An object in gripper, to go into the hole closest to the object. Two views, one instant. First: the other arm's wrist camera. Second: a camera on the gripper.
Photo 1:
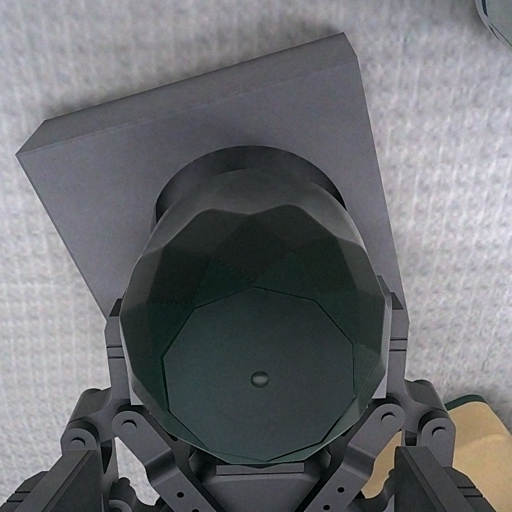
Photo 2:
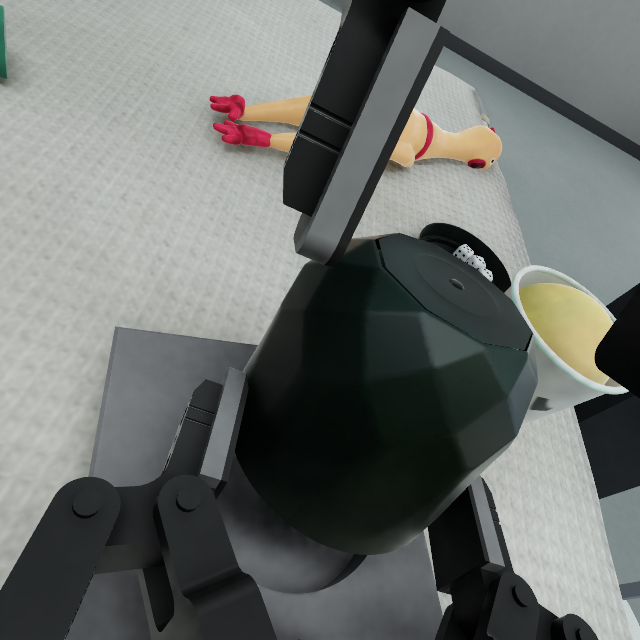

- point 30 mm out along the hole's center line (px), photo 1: (250, 283)
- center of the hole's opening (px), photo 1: (250, 238)

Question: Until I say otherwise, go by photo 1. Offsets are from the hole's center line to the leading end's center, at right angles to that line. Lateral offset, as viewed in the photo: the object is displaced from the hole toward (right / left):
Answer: Right

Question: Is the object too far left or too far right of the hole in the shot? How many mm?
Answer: Right, 2.1 mm

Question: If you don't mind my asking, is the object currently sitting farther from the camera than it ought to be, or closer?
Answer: closer

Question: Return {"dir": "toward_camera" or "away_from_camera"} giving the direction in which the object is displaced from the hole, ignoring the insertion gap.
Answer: {"dir": "toward_camera"}
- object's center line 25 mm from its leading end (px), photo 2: (374, 388)
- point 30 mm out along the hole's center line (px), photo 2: (328, 445)
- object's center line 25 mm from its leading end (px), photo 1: (256, 308)
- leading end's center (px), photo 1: (256, 279)
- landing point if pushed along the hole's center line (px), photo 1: (256, 231)

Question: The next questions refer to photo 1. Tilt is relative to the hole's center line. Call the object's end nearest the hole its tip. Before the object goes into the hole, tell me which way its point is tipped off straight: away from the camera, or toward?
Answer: Away

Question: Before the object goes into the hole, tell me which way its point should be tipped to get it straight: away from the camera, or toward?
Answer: Toward
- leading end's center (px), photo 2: (337, 437)
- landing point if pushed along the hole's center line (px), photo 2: (302, 468)

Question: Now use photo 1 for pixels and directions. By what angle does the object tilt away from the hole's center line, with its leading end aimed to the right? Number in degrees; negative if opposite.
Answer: 0
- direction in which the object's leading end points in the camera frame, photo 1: [-0.02, -0.31, 0.95]
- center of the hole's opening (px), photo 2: (295, 474)

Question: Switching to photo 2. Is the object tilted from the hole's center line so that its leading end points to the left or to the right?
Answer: left

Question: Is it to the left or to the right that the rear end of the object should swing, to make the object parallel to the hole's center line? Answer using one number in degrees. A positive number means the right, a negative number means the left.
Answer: -3

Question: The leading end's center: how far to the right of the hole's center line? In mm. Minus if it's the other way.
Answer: 2.6

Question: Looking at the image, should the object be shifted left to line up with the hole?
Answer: Yes
